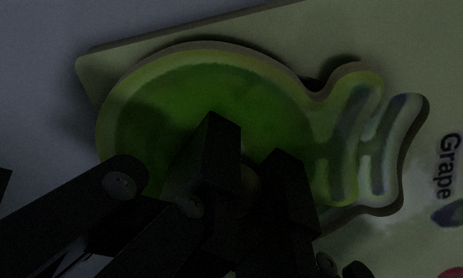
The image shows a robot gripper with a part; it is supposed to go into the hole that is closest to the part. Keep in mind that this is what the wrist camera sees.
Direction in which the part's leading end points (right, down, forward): [0.02, -0.61, 0.79]
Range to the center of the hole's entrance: 9.1 cm
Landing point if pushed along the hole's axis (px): (241, 133)
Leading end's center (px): (241, 147)
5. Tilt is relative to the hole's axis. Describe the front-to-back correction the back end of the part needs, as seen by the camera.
Leaning toward the camera
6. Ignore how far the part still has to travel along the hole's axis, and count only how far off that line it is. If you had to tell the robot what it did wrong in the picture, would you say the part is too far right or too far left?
I'd say it's too far left.
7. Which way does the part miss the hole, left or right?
left
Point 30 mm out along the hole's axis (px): (322, 270)
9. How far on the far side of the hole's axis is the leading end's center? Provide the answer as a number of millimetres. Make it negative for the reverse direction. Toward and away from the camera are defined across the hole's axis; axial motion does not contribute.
-12.7
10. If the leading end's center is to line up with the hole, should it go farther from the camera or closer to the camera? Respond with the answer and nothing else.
Farther
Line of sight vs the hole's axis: 38°
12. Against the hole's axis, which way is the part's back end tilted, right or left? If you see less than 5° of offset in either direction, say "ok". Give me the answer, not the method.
ok
